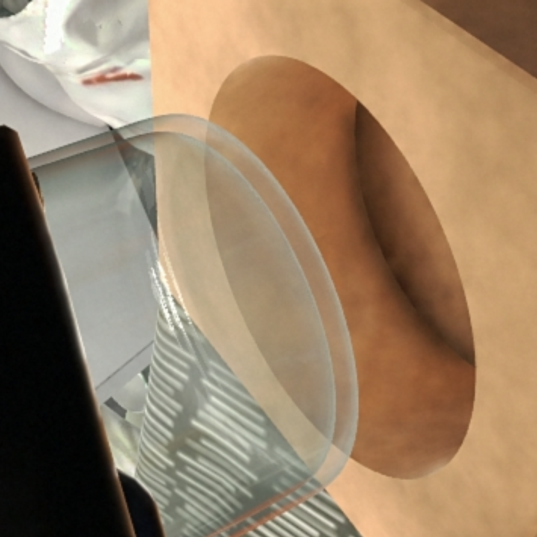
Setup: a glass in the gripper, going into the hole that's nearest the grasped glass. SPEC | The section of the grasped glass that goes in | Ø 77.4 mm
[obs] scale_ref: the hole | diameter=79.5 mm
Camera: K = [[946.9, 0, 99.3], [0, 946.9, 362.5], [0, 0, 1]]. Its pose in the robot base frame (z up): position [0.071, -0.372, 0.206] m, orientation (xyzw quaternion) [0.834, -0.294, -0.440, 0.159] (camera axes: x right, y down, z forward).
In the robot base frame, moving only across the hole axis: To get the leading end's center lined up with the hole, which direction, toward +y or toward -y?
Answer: -y
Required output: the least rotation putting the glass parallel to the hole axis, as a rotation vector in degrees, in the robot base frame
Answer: [0, 0, 0]
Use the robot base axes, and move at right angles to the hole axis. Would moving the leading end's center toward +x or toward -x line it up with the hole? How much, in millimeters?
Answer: +x, 9.8 mm
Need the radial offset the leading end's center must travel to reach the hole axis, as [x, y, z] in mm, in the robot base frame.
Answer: [9.8, -1.6, 4.1]
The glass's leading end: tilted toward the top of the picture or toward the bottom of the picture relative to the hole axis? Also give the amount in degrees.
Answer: 0°
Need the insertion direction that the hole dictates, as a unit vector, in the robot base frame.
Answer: [0.34, -0.26, -0.90]
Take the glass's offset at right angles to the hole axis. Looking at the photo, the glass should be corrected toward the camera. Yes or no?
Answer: Yes
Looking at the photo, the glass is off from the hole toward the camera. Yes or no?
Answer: No
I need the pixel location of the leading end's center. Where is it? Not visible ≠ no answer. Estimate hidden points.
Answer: (250, 299)
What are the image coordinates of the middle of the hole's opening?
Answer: (317, 276)
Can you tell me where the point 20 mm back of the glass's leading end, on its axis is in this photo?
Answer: (157, 339)
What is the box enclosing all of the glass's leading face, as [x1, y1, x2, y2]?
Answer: [161, 118, 365, 469]
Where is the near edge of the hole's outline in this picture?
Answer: (440, 223)
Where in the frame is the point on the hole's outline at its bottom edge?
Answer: (405, 479)
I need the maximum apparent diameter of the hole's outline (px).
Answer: 451 px
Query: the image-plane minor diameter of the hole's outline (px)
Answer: 217 px
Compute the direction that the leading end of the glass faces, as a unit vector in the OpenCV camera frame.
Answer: [0.89, -0.38, 0.23]
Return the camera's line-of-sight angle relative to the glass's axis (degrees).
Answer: 67°
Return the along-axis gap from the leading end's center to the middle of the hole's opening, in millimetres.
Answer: 9.0 mm
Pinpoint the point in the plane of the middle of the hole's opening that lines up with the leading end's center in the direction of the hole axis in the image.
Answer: (290, 281)
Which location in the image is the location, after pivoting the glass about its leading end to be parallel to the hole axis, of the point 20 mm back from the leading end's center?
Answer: (157, 339)
